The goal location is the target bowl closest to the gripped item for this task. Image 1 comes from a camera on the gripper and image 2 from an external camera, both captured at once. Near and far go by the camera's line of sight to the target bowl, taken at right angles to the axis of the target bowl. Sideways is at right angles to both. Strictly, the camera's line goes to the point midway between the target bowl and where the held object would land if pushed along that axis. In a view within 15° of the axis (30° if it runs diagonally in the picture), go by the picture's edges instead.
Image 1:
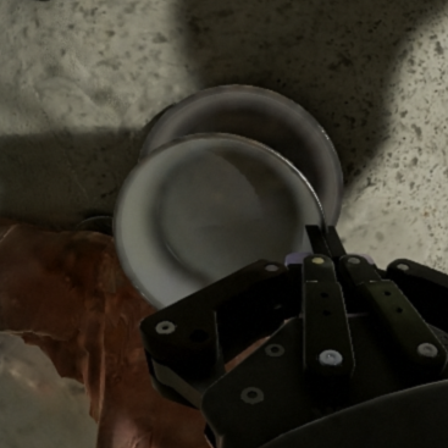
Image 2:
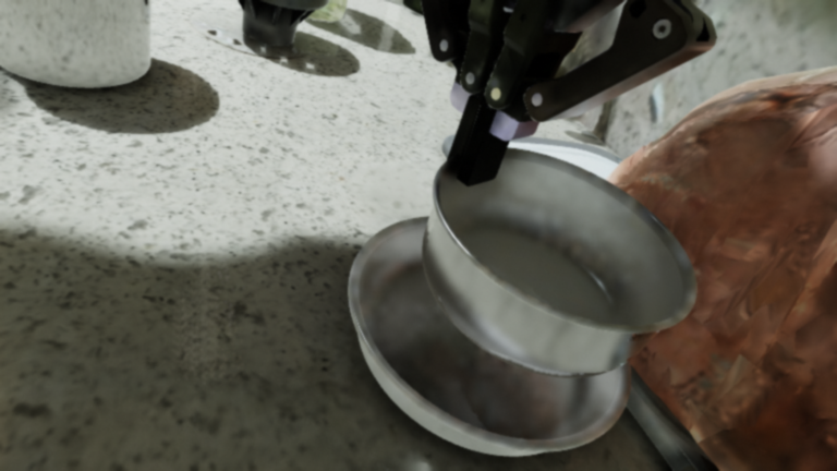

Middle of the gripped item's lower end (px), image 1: (227, 217)
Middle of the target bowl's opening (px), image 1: (235, 194)
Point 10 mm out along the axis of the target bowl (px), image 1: (233, 200)
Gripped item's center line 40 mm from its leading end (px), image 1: (216, 245)
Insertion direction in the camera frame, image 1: [0.04, -0.28, 0.96]
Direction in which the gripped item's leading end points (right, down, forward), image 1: [0.03, -0.25, 0.97]
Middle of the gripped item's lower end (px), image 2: (523, 292)
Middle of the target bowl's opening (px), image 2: (494, 307)
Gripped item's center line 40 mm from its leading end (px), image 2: (562, 225)
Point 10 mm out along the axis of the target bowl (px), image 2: (502, 292)
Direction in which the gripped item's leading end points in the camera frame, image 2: [-0.27, 0.75, 0.61]
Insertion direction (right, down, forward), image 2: [-0.29, 0.75, 0.59]
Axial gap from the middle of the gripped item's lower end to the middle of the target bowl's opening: 8.4 mm
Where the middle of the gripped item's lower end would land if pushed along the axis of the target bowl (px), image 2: (515, 304)
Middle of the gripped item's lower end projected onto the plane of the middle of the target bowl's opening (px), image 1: (229, 212)

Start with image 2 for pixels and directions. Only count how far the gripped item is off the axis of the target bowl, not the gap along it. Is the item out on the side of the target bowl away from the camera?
Yes

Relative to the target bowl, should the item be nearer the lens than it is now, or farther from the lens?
Nearer

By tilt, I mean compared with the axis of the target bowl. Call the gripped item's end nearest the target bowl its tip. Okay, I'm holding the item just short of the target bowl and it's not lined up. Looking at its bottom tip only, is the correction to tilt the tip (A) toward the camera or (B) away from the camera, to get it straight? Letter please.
A

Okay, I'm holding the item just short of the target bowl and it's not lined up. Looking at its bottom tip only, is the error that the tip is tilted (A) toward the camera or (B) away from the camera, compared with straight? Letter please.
B
